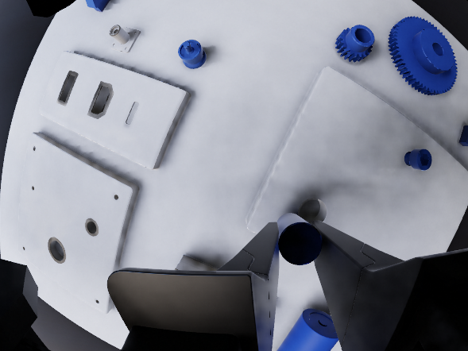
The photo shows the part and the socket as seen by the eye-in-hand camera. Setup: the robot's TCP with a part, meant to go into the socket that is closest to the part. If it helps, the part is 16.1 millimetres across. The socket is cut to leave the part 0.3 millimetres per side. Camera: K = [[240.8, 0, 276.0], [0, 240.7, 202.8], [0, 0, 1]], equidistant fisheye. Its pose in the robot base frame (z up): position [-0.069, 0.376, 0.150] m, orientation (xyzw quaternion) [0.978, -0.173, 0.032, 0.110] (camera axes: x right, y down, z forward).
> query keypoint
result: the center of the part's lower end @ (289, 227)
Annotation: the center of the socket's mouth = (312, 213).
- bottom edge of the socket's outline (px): (312, 227)
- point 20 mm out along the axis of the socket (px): (322, 222)

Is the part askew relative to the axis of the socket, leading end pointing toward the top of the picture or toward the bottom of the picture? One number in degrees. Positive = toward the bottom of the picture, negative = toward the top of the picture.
10.2

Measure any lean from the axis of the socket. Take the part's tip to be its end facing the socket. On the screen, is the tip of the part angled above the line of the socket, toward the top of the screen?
No

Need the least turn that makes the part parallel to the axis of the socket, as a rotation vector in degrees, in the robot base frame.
[11, 1, 0]

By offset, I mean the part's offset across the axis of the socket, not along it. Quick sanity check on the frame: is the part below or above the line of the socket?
Below

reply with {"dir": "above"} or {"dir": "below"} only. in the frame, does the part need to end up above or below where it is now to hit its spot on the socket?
{"dir": "above"}

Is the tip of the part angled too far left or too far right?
Too far right

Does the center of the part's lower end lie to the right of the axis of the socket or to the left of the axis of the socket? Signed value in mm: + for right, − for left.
-13.4

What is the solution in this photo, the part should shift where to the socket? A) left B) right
B

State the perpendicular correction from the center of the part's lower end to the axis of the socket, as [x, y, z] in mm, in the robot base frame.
[15.1, 2.4, 0.0]
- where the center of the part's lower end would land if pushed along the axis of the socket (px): (289, 226)
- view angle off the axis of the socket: 20.1 degrees

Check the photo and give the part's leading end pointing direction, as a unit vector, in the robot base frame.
[0.01, -0.19, -0.98]
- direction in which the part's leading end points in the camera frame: [-0.02, -0.03, 1.00]
